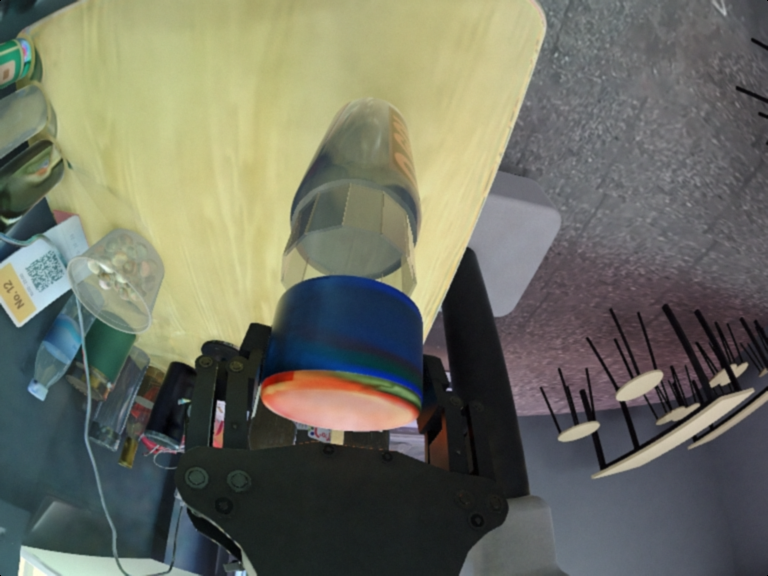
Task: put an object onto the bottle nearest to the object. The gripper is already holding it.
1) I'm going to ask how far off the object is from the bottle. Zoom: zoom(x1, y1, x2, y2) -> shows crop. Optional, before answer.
zoom(150, 140, 500, 490)
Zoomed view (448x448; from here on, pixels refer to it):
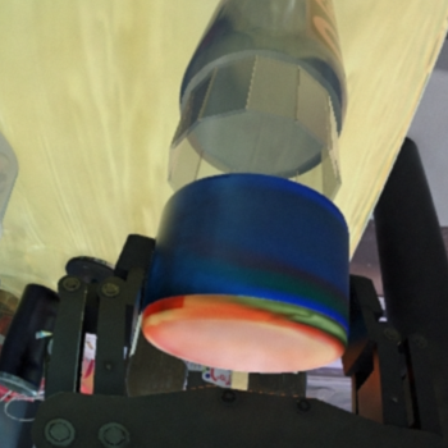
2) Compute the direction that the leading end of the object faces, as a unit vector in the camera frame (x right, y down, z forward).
[0.03, -0.79, 0.61]
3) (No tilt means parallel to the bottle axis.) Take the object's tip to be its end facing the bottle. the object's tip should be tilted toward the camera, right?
no
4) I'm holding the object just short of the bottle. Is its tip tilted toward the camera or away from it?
Toward the camera.
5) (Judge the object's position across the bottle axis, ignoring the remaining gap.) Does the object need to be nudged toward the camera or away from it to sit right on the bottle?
Toward it
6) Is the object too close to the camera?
No.
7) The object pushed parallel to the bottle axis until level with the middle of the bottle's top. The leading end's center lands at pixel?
x=256, y=216
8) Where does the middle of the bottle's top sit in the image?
x=252, y=182
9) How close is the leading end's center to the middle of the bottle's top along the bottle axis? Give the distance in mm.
7 mm
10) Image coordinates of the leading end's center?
x=254, y=232
